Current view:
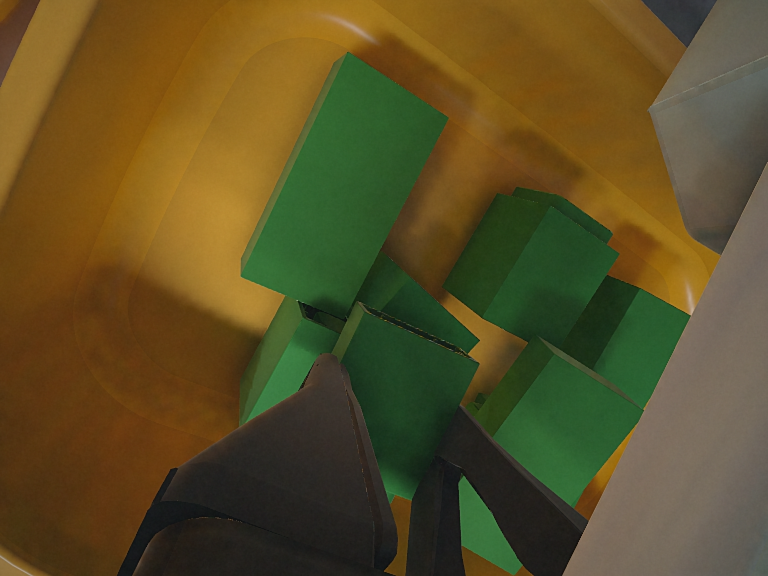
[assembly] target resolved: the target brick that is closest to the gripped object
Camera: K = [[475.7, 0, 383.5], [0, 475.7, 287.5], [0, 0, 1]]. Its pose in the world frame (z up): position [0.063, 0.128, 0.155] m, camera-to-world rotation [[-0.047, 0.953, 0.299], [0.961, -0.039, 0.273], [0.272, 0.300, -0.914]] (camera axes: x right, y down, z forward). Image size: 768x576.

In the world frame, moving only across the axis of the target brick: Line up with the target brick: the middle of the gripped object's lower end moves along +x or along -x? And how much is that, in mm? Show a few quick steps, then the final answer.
Move right ≈ -15.4 mm, along [-0.36, 0.93, 0.00]
Move farther from the camera ≈ 0.8 mm, along [0.93, 0.36, 0.00]
x: -15.4 × -0.36 + 0.8 × 0.93 = 6.3 mm
So: +x, 6.3 mm
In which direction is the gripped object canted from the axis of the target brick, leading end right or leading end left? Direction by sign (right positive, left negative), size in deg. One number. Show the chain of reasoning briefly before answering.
Leading end at [378, 387]
10 mm back along its center line: [385, 401]
If it were straight, that would be at [388, 407]
The difference has a component of 1.2 px left
At about 3.98 px/mm, that's 1.2 / 3.98 = 0.3 mm
Its rear end leans asin(0.3 / 10) = 2° that way, so its leading end points right
So: 2
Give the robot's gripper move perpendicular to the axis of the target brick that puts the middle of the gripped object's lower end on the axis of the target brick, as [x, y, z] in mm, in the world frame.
[6.3, -14.1, 0.0]
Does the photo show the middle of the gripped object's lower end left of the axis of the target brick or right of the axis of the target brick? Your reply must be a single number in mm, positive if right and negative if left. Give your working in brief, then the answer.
Leading end at [378, 387], target brick at [321, 396]
Gap along the axis ≈ 9.2 mm
Pushed straight on, it lands at [370, 372]
Its miss has a component of 54.1 px right
Scale that way ≈ 3.52 px/mm
Offset = 54.1 / 3.52 = 15.4 mm
So: 15.4
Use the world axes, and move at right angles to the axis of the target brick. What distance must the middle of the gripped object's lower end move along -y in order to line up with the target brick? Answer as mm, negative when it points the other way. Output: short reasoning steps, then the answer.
Move right ≈ -15.4 mm, along [-0.36, 0.93, 0.00]
Move farther from the camera ≈ 0.8 mm, along [0.93, 0.36, 0.00]
y: -15.4 × 0.93 + 0.8 × 0.36 = -14.0 mm
So: 14.0
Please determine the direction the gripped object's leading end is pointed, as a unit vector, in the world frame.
[0.17, 0.10, -0.98]
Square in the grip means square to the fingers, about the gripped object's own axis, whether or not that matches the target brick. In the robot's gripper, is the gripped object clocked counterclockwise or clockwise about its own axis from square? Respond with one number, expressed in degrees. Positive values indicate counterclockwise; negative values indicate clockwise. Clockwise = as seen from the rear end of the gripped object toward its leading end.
1
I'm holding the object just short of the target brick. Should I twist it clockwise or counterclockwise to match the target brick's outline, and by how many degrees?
Clockwise, 2 degrees.
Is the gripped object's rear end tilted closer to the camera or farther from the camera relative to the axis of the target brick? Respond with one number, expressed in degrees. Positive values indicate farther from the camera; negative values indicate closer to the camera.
-11
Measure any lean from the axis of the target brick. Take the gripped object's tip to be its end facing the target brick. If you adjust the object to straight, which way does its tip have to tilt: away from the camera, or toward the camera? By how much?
Toward the camera, 11 degrees
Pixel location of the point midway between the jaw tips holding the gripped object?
[381, 400]
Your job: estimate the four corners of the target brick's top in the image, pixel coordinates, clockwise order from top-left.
[302, 316], [401, 359], [337, 466], [237, 435]
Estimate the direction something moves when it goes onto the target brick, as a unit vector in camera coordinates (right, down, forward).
[-0.27, -0.30, 0.91]
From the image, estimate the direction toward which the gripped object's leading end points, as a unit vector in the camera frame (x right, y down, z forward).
[-0.18, -0.14, 0.97]
